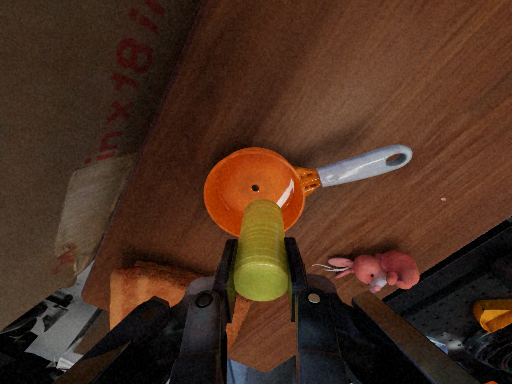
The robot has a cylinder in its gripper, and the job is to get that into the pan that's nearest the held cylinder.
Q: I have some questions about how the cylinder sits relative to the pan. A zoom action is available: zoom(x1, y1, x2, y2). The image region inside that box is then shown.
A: zoom(130, 140, 340, 350)
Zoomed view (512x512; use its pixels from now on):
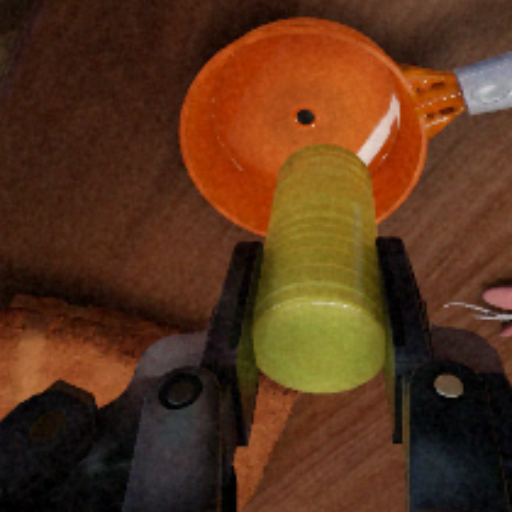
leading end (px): (324, 183)
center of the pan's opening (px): (302, 147)
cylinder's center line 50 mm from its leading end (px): (319, 312)
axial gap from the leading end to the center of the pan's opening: 28.2 mm
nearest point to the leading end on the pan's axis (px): (297, 192)
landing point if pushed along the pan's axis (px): (325, 139)
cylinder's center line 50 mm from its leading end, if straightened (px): (320, 310)
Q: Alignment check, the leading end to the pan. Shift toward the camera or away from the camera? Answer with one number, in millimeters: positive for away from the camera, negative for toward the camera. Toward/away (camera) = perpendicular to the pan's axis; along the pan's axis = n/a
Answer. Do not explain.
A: 3.9
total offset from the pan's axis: 9.0 mm
